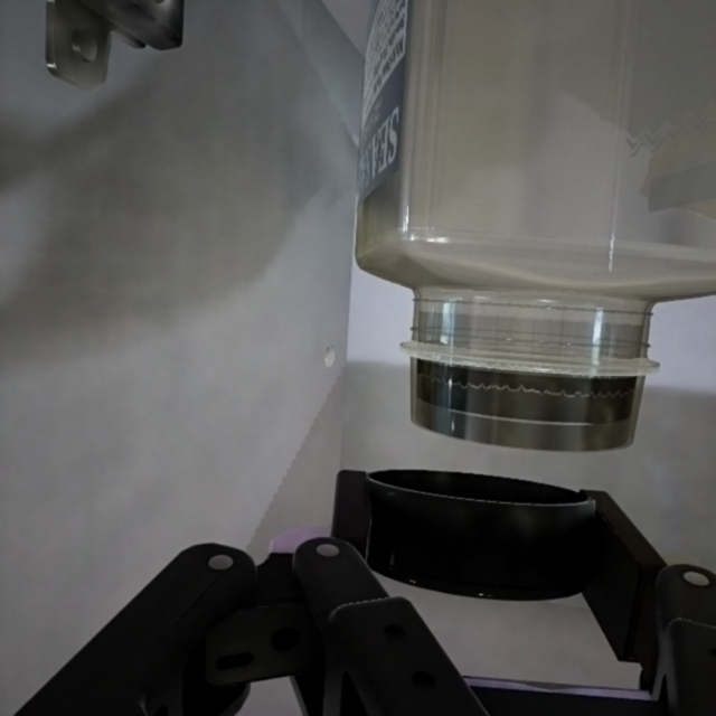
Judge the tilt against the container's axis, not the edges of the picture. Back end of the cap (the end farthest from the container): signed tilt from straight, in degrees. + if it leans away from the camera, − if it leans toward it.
-8°

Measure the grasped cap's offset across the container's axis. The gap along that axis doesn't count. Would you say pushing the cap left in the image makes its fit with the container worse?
Yes

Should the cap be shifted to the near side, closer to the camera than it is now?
Yes

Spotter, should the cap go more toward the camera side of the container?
Yes
